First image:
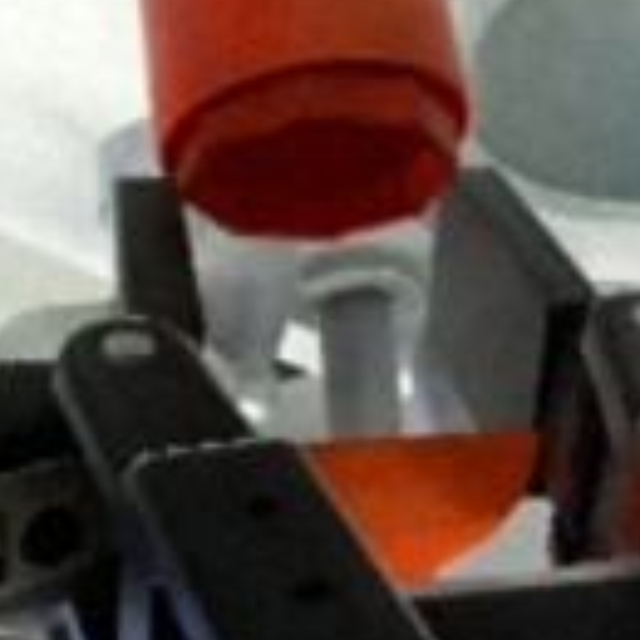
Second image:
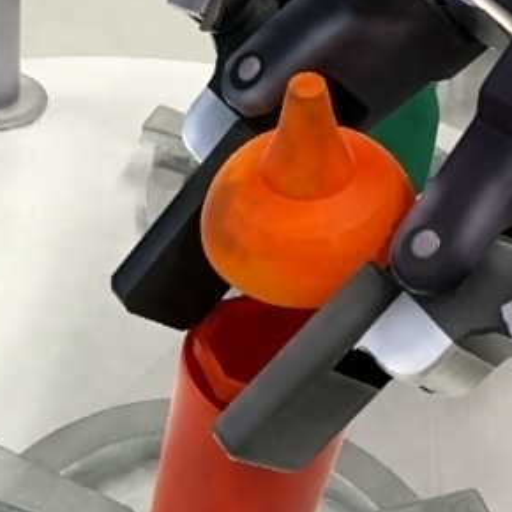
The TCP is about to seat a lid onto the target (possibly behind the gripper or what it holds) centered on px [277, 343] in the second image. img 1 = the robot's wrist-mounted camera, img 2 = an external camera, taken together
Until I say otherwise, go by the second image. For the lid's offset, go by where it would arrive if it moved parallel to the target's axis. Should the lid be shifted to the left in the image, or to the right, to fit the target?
It should be shifted to the left.
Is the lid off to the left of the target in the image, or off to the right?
It's off to the right.
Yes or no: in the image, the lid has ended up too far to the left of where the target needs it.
No
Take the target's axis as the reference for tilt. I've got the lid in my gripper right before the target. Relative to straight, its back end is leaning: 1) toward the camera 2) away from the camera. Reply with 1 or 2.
1
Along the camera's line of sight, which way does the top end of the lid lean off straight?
Toward the camera
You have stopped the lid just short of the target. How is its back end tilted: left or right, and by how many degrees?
Left, 11°
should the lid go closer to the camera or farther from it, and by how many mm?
farther from the camera, 2 mm
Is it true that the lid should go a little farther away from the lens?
Yes
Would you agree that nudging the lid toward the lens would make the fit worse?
Yes
